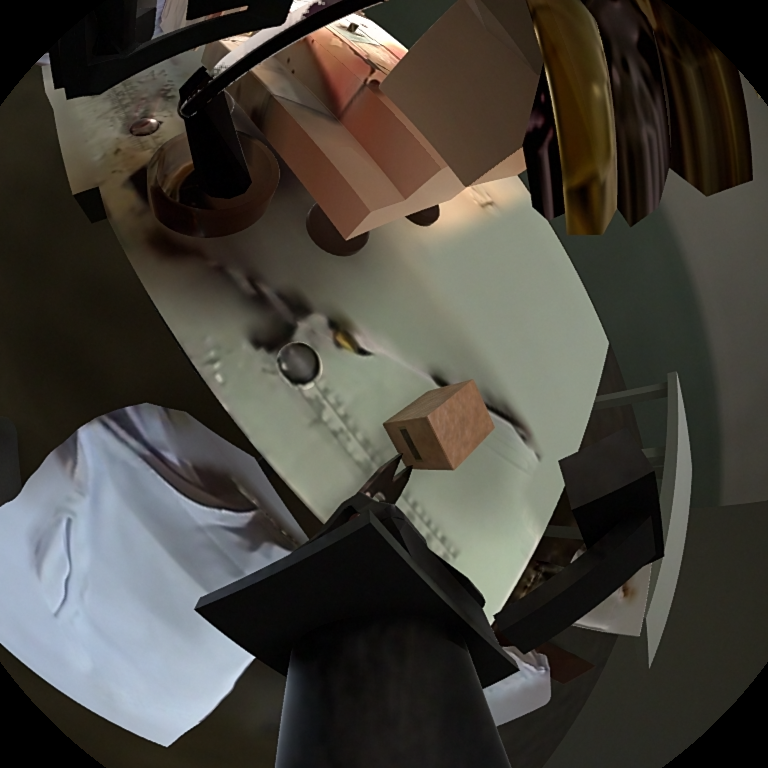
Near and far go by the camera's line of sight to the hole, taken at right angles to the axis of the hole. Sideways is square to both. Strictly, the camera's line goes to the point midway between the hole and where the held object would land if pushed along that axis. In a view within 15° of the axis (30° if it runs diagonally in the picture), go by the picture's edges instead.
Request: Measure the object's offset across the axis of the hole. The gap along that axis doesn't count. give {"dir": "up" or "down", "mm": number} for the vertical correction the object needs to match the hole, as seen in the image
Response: {"dir": "up", "mm": 5.3}
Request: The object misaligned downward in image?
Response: Yes
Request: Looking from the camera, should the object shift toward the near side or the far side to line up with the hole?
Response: Near side
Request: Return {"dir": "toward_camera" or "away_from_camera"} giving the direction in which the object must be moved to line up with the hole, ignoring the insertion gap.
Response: {"dir": "toward_camera"}
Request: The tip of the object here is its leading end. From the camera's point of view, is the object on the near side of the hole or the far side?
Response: The far side.
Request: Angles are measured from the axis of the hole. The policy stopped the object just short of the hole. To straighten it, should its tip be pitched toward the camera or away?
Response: Its tip should be pitched toward the camera.
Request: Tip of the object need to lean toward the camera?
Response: Yes
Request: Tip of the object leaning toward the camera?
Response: No
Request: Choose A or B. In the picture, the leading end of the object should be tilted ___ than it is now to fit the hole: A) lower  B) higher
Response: A
